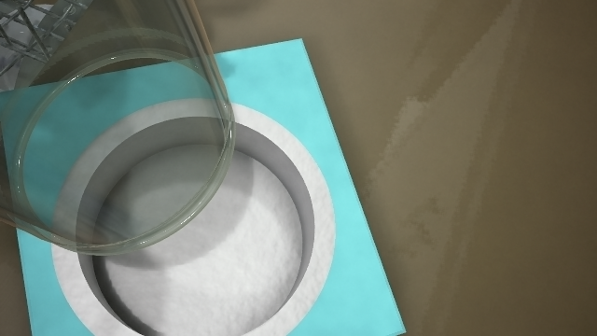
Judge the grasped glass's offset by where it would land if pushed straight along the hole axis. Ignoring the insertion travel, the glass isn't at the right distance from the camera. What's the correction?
Bring it closer to the camera.
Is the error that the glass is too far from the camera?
Yes
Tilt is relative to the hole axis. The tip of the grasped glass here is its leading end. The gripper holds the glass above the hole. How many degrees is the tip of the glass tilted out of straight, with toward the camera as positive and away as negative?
+9°
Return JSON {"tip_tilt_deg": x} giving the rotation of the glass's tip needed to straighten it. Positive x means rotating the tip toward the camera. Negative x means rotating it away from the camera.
{"tip_tilt_deg": -9}
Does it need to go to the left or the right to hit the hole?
right
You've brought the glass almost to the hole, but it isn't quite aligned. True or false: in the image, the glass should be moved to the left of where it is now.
False
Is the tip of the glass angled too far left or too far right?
Too far right
